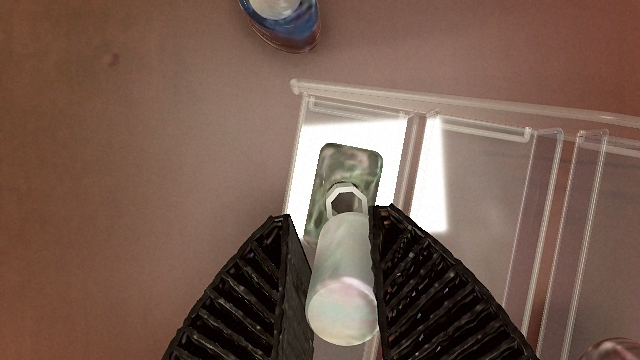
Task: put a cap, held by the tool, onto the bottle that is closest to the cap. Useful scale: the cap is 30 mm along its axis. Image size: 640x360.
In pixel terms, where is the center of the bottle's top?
[346, 207]
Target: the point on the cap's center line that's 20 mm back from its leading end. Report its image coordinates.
[347, 288]
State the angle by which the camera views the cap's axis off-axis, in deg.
28
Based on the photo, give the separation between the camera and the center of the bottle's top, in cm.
19.4 cm
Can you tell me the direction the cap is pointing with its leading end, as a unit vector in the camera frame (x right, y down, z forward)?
[0.10, -0.39, 0.91]
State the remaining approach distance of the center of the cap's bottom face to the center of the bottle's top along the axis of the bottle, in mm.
Can't tell exactly from nearly end-on: about 28 to 48 mm. A side view would settle it.
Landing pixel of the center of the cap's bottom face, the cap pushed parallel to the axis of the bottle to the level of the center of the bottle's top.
[348, 228]
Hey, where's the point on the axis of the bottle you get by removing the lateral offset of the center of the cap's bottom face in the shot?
[351, 217]
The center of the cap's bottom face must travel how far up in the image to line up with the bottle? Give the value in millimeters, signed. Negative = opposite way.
6
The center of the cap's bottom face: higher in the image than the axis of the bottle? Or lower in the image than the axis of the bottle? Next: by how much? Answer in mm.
6 mm lower
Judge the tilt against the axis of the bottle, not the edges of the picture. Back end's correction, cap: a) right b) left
a
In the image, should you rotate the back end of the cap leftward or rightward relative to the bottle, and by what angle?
Rightward, 6°
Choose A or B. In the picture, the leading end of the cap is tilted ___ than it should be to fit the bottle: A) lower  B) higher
B
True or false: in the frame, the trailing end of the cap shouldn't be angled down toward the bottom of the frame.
True
